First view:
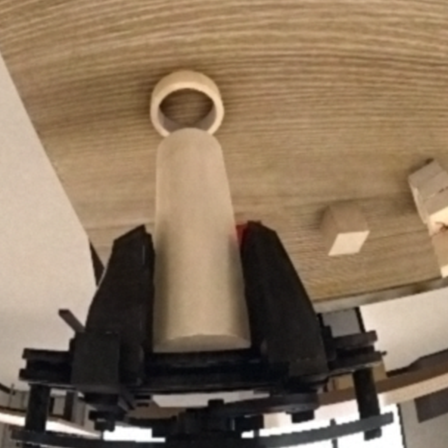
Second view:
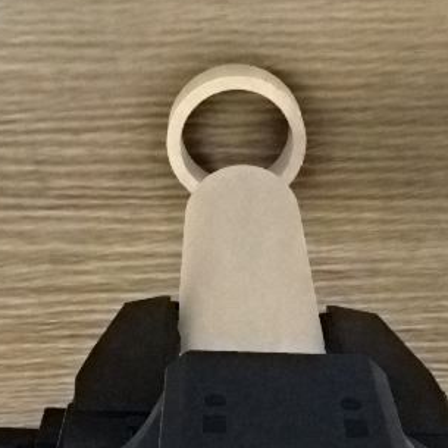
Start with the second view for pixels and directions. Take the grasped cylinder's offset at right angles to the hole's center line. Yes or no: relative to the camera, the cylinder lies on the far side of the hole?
Yes
